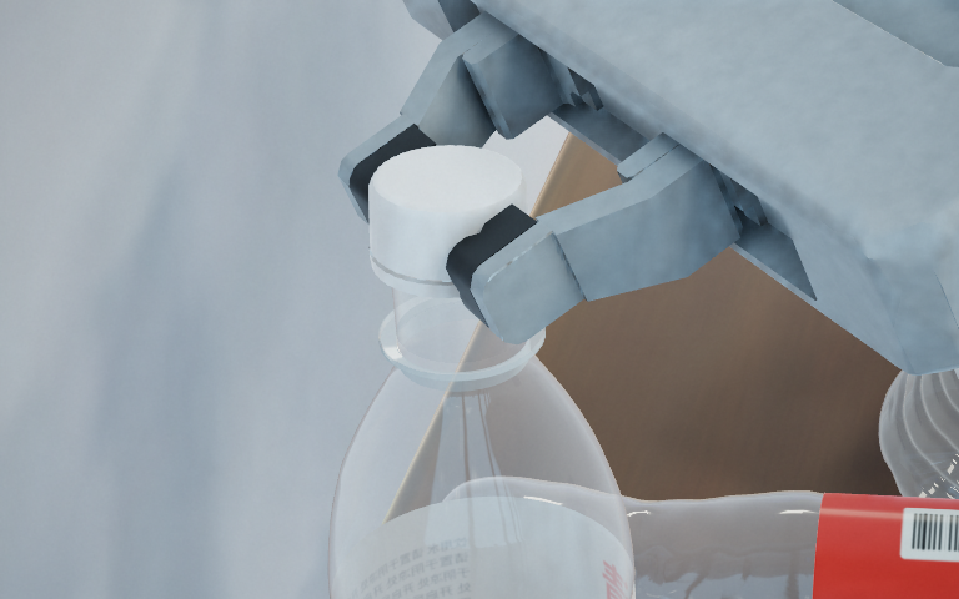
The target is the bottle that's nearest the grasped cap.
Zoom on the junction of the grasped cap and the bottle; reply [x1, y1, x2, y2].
[290, 140, 590, 440]
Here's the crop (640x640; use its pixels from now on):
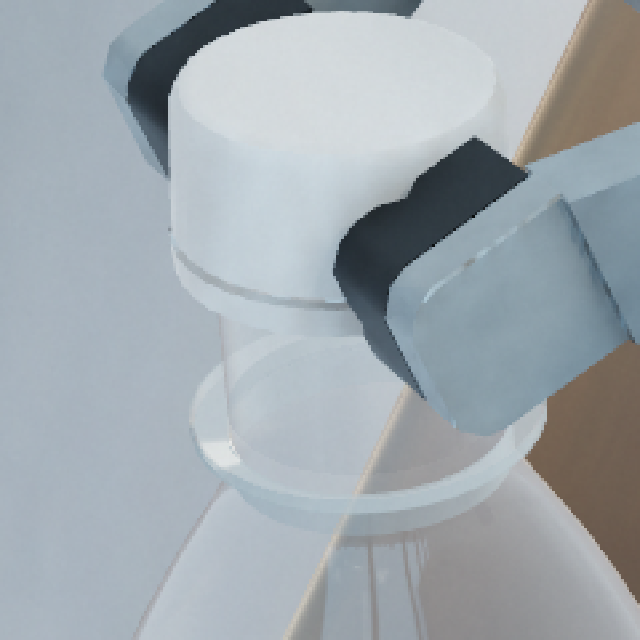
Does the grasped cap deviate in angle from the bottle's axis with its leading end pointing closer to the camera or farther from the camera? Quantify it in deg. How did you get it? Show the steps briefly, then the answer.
If it were straight, the grasped cap would be seen about 60° from end-on
It's seen about 62° from end-on
Its tail end leans 62 - 60 = 2° farther from the camera, so its leading end points closer to the camera
Answer: Closer, 2°
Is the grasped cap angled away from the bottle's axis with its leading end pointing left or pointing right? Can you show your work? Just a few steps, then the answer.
Leading end at x=342, y=256
10 mm back along its center line: x=339, y=159
If it were straight, that would be at x=334, y=162
The difference has a component of 4.9 px right
At about 11.0 px/mm, that's 4.9 / 11.0 = 0.4 mm
Its tail end leans asin(0.4 / 10) = 2° that way, so its leading end points left
Answer: Left
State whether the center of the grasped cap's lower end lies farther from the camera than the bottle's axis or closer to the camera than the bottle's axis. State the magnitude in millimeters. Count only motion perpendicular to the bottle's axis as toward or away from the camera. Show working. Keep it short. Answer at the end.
Leading end at x=342, y=256, bottle at x=367, y=399
Gap along the axis ≈ 14.3 mm
Pushed straight on, it lands at x=353, y=388
Its miss has a component of 12.1 px farther from the camera
Scale that way ≈ 5.65 px/mm
Offset = 12.1 / 5.65 = 2.1 mm
Answer: Farther, 2.1 mm
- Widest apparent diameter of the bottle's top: 352 px
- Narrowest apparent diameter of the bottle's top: 187 px
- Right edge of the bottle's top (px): x=545, y=384
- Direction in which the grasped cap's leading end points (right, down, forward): [0.02, 0.87, 0.49]
